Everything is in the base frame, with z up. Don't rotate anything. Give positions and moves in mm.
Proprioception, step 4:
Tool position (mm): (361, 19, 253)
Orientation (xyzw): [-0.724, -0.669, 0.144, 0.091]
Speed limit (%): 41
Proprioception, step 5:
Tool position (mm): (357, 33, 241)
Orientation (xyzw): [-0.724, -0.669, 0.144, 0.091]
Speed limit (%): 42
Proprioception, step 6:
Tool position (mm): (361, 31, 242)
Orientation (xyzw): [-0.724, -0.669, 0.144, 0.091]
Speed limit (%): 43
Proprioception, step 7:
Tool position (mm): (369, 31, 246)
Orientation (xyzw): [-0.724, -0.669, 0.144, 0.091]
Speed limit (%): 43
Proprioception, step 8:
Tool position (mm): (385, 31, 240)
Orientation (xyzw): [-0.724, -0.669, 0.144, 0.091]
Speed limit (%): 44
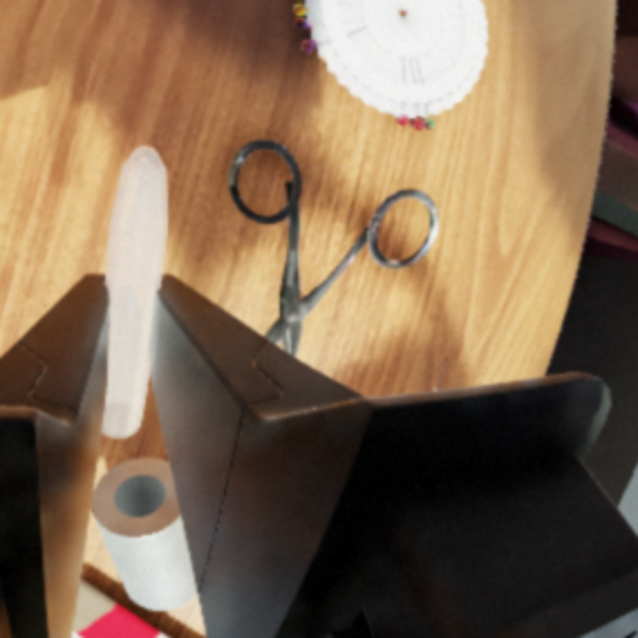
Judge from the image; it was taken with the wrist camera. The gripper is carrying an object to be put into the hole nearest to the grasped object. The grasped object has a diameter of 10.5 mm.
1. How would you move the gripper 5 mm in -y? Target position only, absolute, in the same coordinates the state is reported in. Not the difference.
(385, 26, 240)
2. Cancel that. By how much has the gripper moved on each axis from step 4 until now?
(24, 12, -13)
